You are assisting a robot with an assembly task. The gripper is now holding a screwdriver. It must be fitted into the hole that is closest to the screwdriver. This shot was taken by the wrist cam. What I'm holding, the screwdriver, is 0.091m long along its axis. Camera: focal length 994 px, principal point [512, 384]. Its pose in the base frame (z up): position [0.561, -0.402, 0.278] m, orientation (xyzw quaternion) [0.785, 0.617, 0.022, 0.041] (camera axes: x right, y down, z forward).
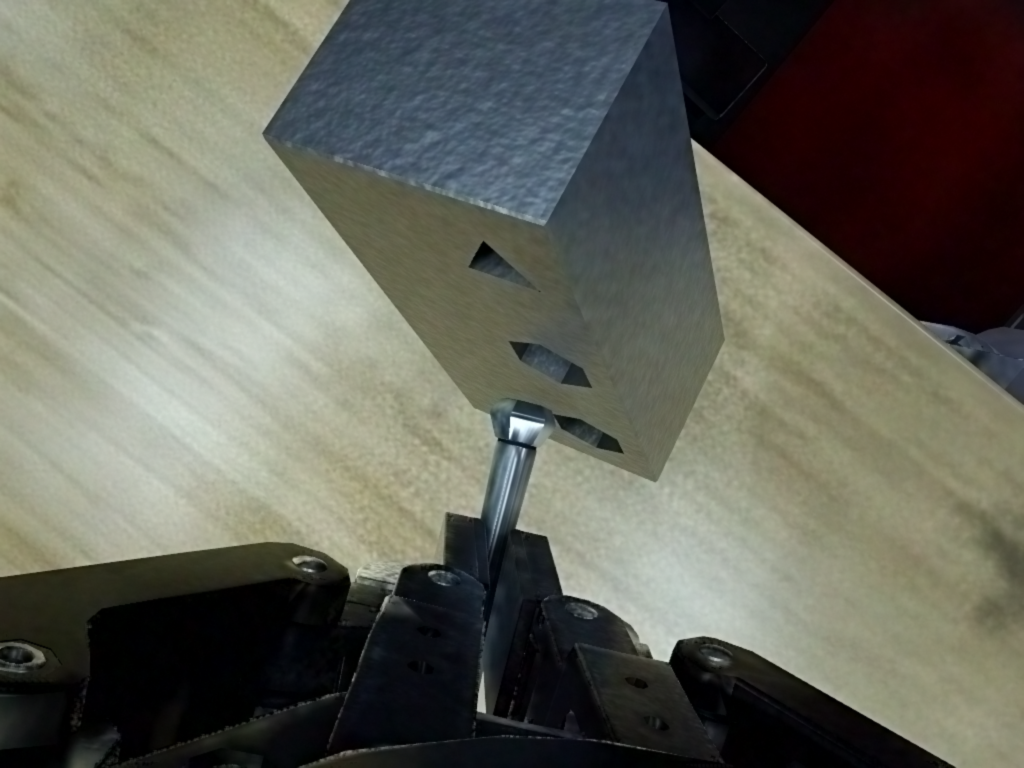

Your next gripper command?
Swing the screwdriver's rear end 14.3° left and 10.5° closer to the camera, pivoting on its leading end. Move the screwdriver 0.5 cm closer to the camera. Then slide it straight in.
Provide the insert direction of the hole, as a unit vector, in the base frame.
[-0.70, 0.63, -0.34]
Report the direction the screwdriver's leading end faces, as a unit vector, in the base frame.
[-0.88, 0.45, -0.17]
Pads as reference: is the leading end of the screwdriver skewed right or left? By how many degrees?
0.0°
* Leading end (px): [526, 402]
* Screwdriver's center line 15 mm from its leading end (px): [507, 483]
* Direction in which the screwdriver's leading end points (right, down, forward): [0.23, -0.97, 0.08]
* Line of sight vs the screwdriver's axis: 86.4°
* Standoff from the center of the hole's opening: 0.7 cm
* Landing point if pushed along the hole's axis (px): [544, 370]
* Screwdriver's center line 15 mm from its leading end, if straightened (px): [488, 475]
